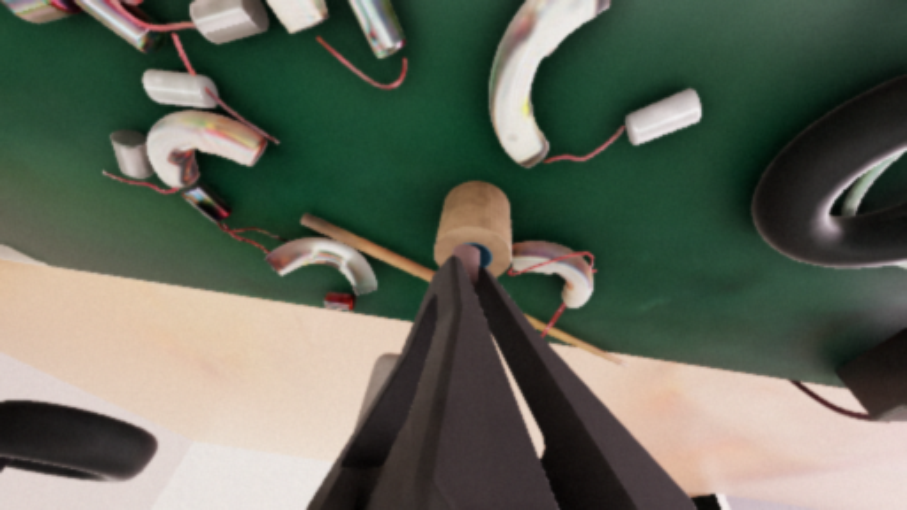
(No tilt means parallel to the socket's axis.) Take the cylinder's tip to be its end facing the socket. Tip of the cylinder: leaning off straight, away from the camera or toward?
Toward
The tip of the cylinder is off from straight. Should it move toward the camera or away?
away
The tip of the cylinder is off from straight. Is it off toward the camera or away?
toward
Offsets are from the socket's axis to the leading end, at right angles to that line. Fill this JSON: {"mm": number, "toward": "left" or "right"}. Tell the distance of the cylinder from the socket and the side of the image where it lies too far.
{"mm": 2, "toward": "left"}
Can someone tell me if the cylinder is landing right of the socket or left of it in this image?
It's landing left of it.
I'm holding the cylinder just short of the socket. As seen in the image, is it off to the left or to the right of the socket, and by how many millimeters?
To the left, 2 mm
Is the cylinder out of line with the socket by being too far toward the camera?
Yes
